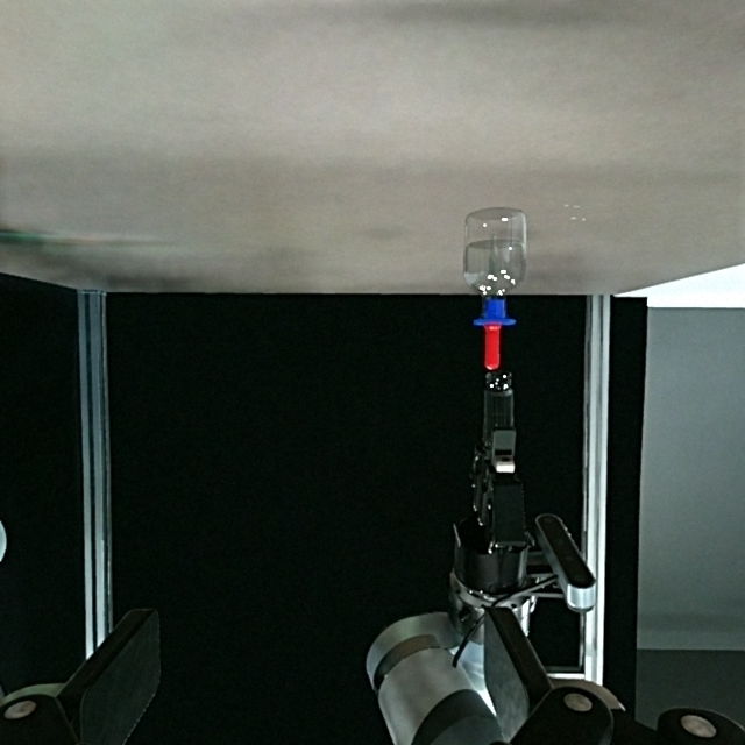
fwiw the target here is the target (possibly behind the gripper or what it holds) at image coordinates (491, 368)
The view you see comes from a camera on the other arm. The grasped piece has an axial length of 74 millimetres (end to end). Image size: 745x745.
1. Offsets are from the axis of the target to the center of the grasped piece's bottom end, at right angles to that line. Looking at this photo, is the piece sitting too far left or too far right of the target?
It's sitting too far right.
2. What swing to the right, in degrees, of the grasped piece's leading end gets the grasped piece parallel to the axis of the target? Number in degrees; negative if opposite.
1
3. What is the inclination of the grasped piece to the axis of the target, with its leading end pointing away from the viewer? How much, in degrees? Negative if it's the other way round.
-17
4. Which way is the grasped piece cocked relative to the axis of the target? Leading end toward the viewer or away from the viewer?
Toward
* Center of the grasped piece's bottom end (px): (498, 374)
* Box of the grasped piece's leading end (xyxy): [485, 370, 511, 378]
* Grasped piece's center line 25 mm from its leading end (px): (498, 398)
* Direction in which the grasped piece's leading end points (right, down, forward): [-0.08, -0.95, -0.31]
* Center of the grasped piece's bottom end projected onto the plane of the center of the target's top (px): (498, 369)
